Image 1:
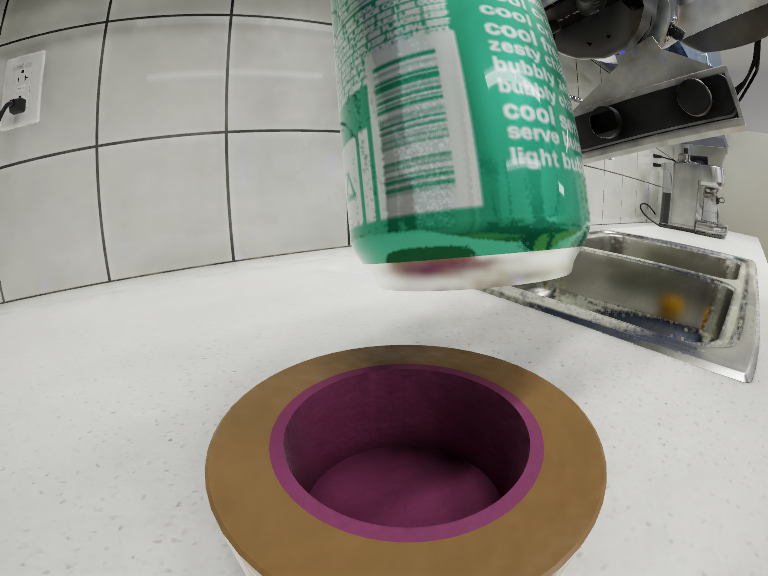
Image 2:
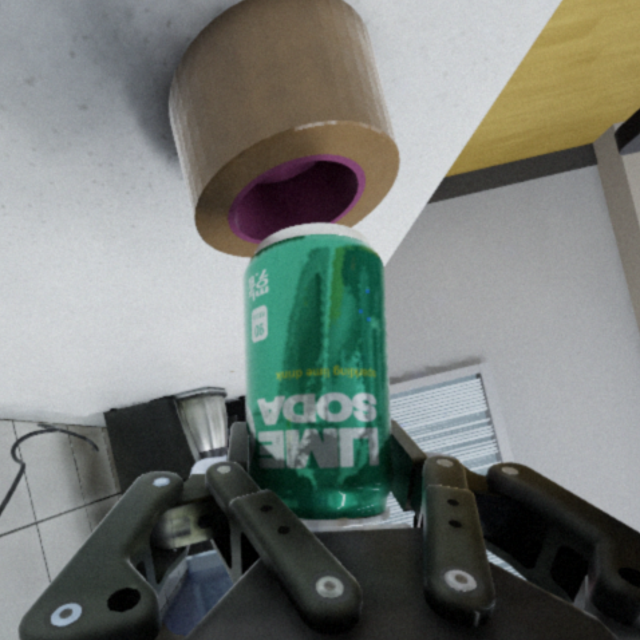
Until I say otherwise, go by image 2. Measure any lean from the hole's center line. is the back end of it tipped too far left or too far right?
left
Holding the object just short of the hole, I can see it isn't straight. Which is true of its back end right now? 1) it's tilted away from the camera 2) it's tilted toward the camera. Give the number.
2
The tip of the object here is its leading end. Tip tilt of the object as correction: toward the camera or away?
As correction, the tip should be tilted 4° toward the camera.
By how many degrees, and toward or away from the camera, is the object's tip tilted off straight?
4 degrees, away from the camera.
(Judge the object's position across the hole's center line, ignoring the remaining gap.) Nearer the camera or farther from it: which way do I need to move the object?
Farther from it.
